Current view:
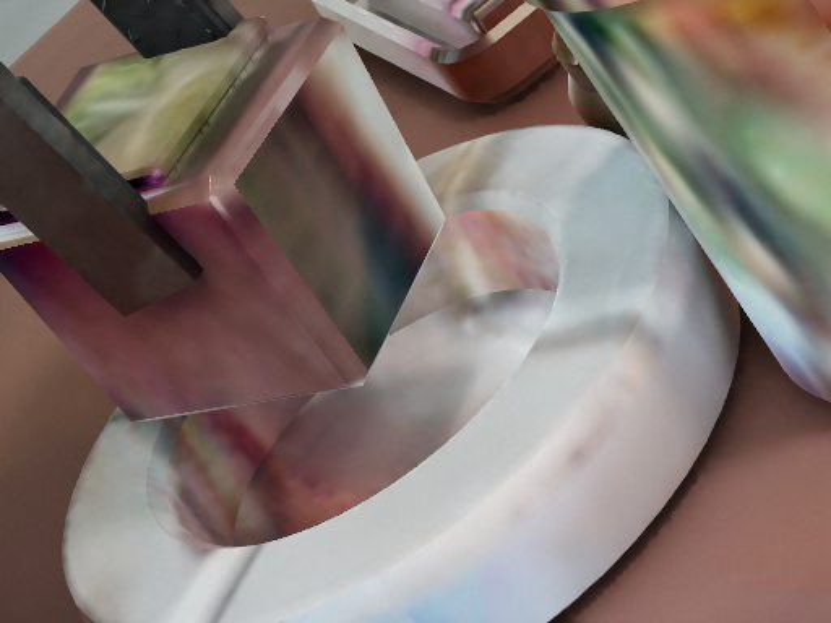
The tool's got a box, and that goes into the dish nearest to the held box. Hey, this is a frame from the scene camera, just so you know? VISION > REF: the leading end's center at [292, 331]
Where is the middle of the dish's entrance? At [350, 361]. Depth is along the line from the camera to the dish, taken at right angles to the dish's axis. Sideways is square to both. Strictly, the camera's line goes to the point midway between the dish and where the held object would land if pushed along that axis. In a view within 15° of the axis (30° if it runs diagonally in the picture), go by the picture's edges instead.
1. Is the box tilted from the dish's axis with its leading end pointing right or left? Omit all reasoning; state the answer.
Left
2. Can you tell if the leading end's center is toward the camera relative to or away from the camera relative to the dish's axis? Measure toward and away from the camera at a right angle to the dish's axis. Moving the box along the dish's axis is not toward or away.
Away
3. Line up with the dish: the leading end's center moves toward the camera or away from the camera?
Toward
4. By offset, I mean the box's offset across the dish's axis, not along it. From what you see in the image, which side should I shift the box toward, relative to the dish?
The right
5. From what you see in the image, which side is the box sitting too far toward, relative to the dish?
The left
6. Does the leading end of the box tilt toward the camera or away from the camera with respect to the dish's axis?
Away
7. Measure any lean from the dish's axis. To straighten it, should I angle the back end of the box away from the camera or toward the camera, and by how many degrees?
Away from the camera, 2.3 degrees
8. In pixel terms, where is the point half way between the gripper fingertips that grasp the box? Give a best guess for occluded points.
[215, 200]
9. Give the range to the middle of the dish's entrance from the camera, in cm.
54.4 cm
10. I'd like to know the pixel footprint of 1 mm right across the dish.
4.6
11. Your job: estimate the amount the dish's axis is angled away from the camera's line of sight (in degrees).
63.2°
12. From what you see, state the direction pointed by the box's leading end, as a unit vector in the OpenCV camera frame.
[0.47, 0.74, 0.48]
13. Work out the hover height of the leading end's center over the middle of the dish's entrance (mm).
12 mm
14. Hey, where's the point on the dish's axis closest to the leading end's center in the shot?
[320, 323]
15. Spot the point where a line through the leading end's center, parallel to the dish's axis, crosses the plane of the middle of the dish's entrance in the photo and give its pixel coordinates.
[322, 369]
